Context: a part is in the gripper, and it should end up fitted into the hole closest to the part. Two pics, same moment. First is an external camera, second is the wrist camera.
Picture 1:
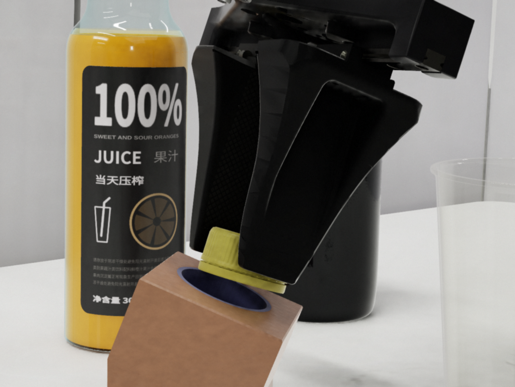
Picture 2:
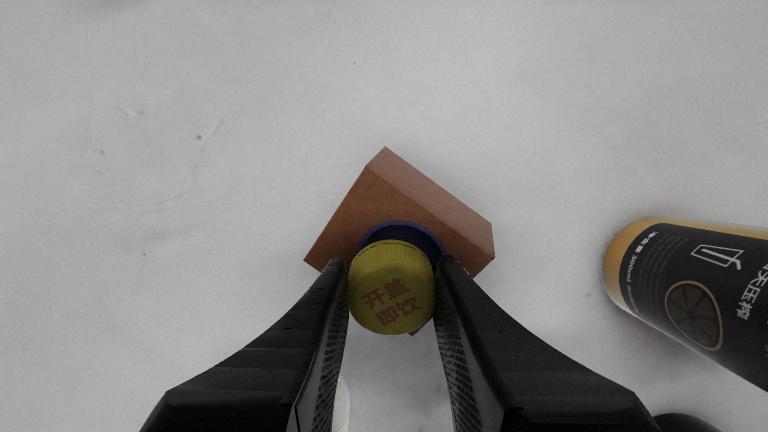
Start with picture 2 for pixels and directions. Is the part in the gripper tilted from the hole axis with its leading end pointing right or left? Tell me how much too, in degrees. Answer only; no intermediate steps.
12.2 deg left

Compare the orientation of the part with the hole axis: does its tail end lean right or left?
right

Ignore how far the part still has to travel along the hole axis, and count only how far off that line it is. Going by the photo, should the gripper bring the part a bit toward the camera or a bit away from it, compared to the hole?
A bit toward the camera, 3.8 mm.

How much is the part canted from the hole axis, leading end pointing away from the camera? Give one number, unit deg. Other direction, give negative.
3.9
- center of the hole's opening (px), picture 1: (224, 288)
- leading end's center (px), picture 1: (240, 281)
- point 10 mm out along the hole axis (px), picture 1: (235, 262)
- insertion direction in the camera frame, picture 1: [-0.38, 0.91, 0.16]
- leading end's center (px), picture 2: (390, 276)
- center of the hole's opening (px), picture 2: (401, 262)
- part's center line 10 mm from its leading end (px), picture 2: (391, 292)
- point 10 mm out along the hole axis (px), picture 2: (396, 277)
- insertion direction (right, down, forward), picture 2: [0.22, -0.40, 0.89]
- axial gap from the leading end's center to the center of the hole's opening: 5.1 mm
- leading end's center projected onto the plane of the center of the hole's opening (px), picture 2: (393, 268)
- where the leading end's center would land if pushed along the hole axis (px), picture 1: (235, 294)

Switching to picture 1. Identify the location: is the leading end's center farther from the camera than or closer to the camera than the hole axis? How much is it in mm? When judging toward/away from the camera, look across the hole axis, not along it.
1.2 mm closer

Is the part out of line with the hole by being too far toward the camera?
Yes
